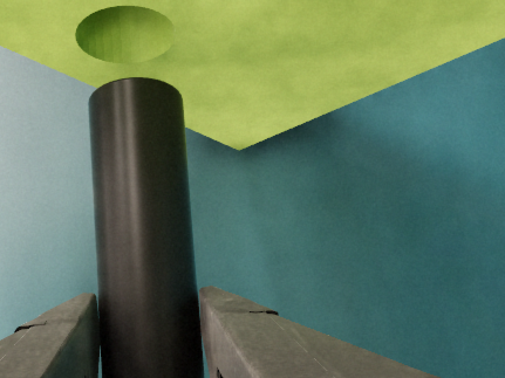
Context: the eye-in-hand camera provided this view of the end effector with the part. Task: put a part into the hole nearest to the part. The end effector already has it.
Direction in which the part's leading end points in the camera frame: [-0.08, -0.98, 0.19]
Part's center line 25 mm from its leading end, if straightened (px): [142, 202]
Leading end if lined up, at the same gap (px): [129, 93]
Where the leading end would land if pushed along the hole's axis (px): [131, 44]
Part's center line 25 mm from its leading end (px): [142, 202]
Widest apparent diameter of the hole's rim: 101 px
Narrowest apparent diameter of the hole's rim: 58 px
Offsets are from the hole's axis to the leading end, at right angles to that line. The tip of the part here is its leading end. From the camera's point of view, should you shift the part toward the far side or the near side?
The near side
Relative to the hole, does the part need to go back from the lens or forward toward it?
Forward toward the lens, 3.3 mm.
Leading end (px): [135, 100]
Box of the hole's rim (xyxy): [75, 5, 175, 63]
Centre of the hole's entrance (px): [126, 36]
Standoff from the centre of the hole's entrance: 14.4 mm
